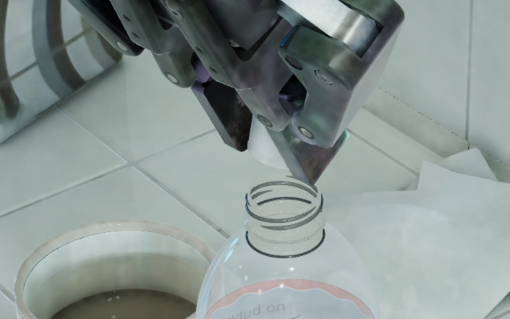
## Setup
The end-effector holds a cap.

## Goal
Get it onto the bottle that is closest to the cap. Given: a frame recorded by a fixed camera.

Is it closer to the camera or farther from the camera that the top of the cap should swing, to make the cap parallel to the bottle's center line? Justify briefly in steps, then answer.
Bottom at (286, 151)
10 mm back along its center line: (290, 124)
If it were straight, that would be at (286, 125)
The difference has a component of 1.3 px farther from the camera
At about 1.62 px/mm, that's 1.3 / 1.62 = 0.8 mm
Its top leans asin(0.8 / 10) = 5° that way, so its bottom points closer to the camera
So: closer

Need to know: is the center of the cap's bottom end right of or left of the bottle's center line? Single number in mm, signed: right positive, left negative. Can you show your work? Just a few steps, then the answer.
Bottom at (286, 151), bottle at (283, 191)
Gap along the axis ≈ 12.7 mm
Pushed straight on, it lands at (287, 184)
Its miss has a component of 4.1 px right
Scale that way ≈ 3.07 px/mm
Offset = 4.1 / 3.07 = 1.3 mm
So: 1.3

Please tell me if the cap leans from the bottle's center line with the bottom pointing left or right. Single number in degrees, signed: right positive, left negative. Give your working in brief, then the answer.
Bottom at (286, 151)
10 mm back along its center line: (290, 124)
If it were straight, that would be at (286, 125)
The difference has a component of 4.9 px right
At about 3.12 px/mm, that's 4.9 / 3.12 = 1.6 mm
Its top leans asin(1.6 / 10) = 9° that way, so its bottom points left
So: -9

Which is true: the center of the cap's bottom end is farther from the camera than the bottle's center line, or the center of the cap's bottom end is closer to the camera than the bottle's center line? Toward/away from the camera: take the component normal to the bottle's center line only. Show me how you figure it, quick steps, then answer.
Bottom at (286, 151), bottle at (283, 191)
Gap along the axis ≈ 12.7 mm
Pushed straight on, it lands at (287, 184)
Its miss has a component of 7.2 px farther from the camera
Scale that way ≈ 1.68 px/mm
Offset = 7.2 / 1.68 = 4.3 mm
So: farther

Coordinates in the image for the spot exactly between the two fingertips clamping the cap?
(286, 142)

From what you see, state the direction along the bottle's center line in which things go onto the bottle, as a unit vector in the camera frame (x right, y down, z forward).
[0.04, 0.84, 0.54]
